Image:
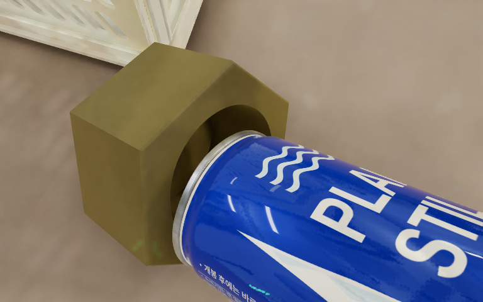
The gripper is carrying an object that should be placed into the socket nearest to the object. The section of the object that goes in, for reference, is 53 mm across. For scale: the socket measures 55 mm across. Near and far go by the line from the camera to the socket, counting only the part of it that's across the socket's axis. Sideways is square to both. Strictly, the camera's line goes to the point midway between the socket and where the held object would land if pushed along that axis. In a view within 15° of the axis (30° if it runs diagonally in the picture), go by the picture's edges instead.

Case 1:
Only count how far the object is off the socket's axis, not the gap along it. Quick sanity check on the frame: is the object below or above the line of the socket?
Below

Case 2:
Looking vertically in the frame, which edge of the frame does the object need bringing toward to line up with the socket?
The top edge

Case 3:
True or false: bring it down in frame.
False

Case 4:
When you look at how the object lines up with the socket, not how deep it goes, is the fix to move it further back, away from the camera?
Yes
